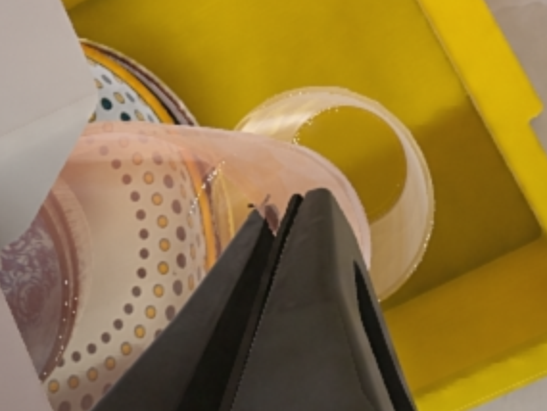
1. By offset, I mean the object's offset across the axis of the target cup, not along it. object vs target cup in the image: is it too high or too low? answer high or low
low

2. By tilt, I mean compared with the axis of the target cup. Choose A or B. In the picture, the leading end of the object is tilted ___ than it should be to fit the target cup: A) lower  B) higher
A

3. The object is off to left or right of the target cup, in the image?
Left

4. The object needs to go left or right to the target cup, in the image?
Right

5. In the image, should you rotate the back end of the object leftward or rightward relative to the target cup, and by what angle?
Rightward, 7°

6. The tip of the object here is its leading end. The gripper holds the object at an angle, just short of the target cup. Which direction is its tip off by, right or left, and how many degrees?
Right, 7 degrees

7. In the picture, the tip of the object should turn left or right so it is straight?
left
